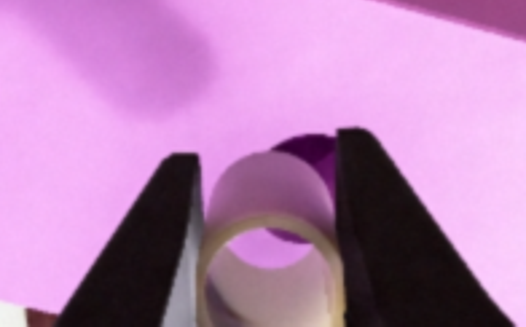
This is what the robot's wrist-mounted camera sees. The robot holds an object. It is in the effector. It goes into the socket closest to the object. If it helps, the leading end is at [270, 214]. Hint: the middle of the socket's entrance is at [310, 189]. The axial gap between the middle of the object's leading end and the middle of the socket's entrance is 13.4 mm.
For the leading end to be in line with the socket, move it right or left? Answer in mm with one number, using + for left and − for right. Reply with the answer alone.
-5
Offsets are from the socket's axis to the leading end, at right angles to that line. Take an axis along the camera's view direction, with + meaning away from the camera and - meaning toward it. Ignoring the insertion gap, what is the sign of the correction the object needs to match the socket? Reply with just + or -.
+
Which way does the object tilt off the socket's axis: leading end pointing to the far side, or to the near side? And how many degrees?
20.1 degrees to the far side
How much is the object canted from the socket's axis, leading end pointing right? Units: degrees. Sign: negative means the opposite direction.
2.4
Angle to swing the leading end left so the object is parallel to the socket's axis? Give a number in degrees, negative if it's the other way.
2.4
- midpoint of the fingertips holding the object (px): [268, 193]
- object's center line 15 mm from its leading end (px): [270, 255]
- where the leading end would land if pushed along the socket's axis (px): [256, 147]
